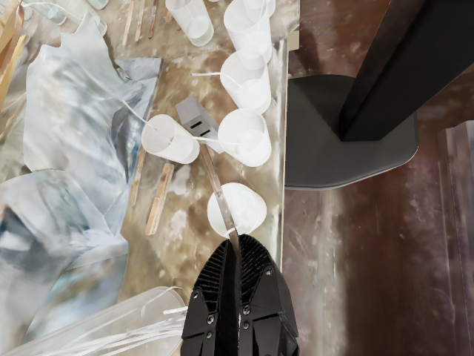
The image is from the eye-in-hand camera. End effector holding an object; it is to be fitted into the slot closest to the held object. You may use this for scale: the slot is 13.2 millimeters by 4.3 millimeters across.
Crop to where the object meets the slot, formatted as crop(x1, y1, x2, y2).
crop(150, 90, 250, 190)
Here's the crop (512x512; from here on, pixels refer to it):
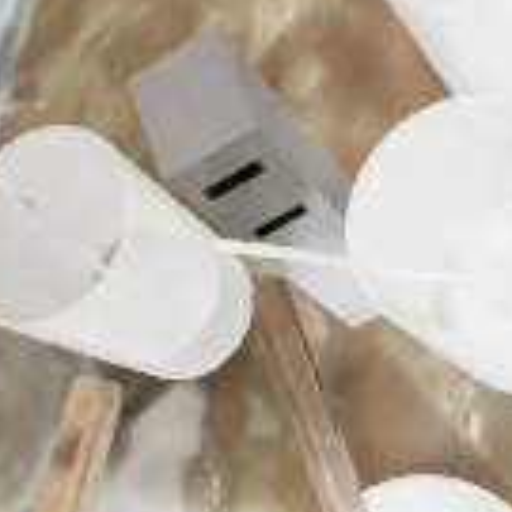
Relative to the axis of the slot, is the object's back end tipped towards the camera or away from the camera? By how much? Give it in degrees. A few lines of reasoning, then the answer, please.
If it were straight, the object would be seen about 60° from end-on
It's seen about 59° from end-on
Its back end leans 60 - 59 = 1° towards the camera, so its leading end points away from the camera
Answer: 1° towards
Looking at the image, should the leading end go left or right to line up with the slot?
right
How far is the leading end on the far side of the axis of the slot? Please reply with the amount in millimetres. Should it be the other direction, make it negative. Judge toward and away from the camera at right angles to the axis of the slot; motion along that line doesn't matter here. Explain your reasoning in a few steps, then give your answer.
Leading end at x=262, y=277, slot at x=234, y=180
Gap along the axis ≈ 23.2 mm
Pushed straight in, it lands at x=228, y=188
Its miss has a component of 6.2 px away from the camera
Scale that way ≈ 2.82 px/mm
Offset = 6.2 / 2.82 = 2.2 mm
Answer: 2.2
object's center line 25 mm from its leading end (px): x=298, y=380
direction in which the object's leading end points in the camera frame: [-0.35, -0.89, 0.29]
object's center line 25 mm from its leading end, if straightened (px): x=300, y=380
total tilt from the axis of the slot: 1°
